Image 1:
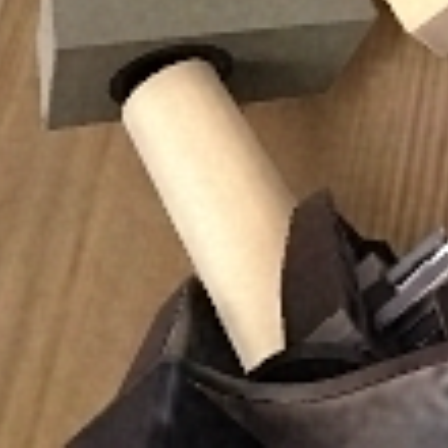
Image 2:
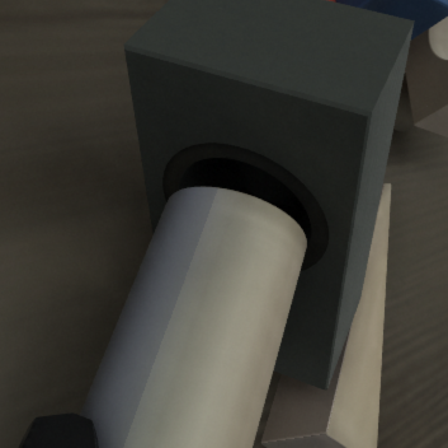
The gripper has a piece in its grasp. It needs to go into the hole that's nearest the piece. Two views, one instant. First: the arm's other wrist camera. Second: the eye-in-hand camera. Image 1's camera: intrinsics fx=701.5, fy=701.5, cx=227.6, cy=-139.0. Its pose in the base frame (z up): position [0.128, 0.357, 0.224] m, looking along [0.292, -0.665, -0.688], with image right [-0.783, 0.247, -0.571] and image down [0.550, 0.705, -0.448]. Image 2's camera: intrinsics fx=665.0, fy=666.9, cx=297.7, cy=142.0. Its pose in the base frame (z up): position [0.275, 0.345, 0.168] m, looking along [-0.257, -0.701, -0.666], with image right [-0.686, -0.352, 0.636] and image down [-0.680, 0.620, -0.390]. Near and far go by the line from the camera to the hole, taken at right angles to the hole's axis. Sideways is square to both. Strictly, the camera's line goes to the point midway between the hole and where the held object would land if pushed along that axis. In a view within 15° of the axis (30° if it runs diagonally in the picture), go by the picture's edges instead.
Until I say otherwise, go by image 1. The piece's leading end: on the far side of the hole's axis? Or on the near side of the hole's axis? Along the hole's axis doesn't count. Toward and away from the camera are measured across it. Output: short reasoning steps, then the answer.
Image 1: leading end at (168, 92), hole at (172, 78)
Image 2: leading end at (237, 223), hole at (243, 213)
Let g be the gap along the axis, d the offset away from image 1's camera, and s the offset to the right in image 1
s ≈ -2.1 mm
In image 1 it looks 3.5 mm out along the axis: 0.9 g + 0.44 d = 3.5
In image 2 it looks 0.0 mm across the axis (right is positive): -0.81 d + 0.59 s = 0.0
Solving: g = 4.6 mm, d = -1.5 mm
So: near side
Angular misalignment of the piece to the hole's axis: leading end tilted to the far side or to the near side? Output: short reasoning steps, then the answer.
If it were straight, the piece would be seen about 65° from end-on
It's seen about 64° from end-on
Its tail end leans 65 - 64 = 1° to the near side, so its leading end points to the far side
So: far side
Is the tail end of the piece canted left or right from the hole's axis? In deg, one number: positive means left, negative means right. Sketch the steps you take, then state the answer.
Leading end at (168, 92)
50 mm back along its center line: (258, 256)
If it were straight, that would be at (207, 282)
The difference has a component of 55.6 px right
At about 4.13 px/mm, that's 55.6 / 4.13 = 13.5 mm
Its tail end leans asin(13.5 / 50) = 16° that way, so its leading end points left
So: -16
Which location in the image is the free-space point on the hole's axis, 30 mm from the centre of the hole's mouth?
(194, 180)
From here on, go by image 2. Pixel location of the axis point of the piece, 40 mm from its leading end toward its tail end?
(167, 426)
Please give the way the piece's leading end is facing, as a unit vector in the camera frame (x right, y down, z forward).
[0.25, -0.81, 0.53]
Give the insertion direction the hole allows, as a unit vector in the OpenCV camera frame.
[0.35, -0.62, 0.70]
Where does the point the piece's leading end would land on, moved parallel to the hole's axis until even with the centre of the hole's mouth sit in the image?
(246, 207)
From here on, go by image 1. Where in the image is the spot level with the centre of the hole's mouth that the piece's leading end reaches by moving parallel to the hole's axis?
(165, 78)
